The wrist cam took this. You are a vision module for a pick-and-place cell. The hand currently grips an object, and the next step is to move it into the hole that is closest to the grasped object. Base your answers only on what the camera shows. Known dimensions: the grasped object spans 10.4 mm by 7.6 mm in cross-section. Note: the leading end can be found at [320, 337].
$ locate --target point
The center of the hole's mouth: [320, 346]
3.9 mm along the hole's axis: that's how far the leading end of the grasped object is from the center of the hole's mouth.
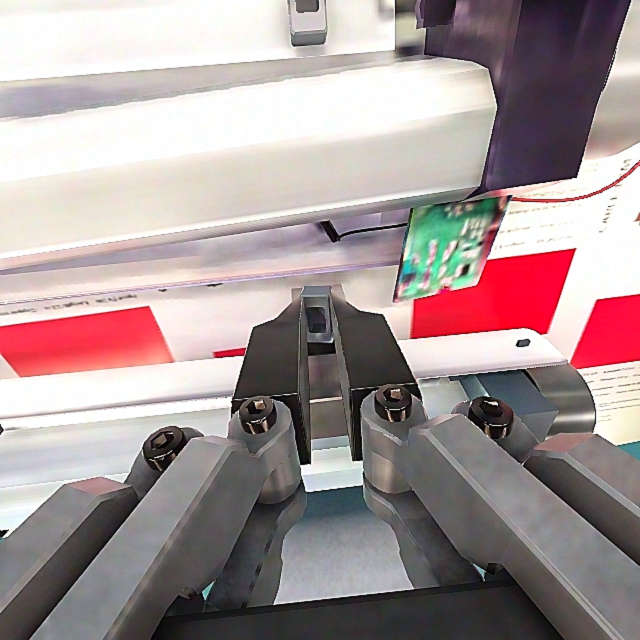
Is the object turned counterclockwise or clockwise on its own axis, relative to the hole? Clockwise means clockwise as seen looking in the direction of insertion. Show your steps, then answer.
Across its leading end, its midline runs from [307, 337] to [334, 337]
Matched to the hole, that would run from [306, 339] to [334, 335]
So it's rolled about 13° clockwise
Answer: Clockwise
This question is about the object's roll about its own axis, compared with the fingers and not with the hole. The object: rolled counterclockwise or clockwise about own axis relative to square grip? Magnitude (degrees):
Clockwise, 11 degrees
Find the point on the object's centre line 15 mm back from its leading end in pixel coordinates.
[316, 302]
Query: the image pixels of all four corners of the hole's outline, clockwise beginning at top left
[304, 340], [335, 337], [338, 352], [305, 355]
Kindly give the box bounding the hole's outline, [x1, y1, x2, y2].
[304, 337, 338, 355]
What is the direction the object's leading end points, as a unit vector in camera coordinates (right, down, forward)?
[0.09, 0.86, 0.51]
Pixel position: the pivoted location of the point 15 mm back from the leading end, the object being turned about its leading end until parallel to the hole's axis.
[317, 302]
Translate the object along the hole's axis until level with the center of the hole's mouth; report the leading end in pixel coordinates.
[321, 345]
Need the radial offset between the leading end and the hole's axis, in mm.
0.3 mm
